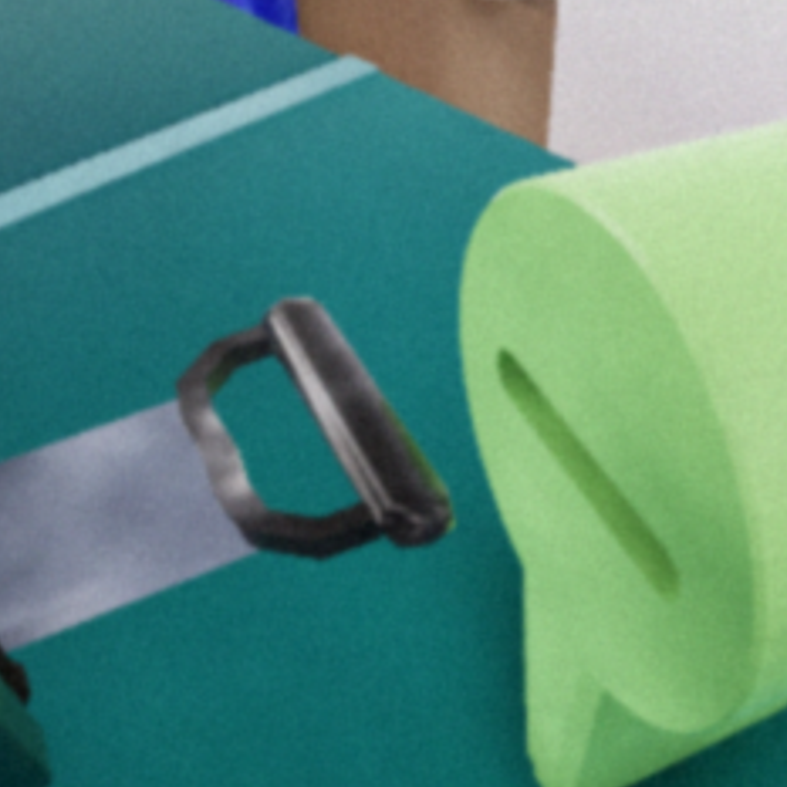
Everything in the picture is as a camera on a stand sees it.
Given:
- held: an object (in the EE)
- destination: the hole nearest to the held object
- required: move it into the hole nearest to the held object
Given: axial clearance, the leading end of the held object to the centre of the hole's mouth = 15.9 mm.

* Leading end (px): (380, 395)
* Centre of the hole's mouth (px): (578, 464)
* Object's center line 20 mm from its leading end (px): (84, 519)
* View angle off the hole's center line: 66.3 deg
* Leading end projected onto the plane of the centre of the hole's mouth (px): (583, 334)
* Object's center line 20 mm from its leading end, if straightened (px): (69, 487)
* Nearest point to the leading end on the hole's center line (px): (394, 529)

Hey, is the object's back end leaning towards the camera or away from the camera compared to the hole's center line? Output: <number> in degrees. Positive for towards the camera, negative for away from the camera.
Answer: -6.2

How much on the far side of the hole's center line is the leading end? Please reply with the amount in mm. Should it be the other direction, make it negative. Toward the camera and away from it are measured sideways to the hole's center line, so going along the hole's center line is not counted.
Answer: -8.0

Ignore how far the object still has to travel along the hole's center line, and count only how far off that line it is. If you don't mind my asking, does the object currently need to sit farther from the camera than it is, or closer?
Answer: farther
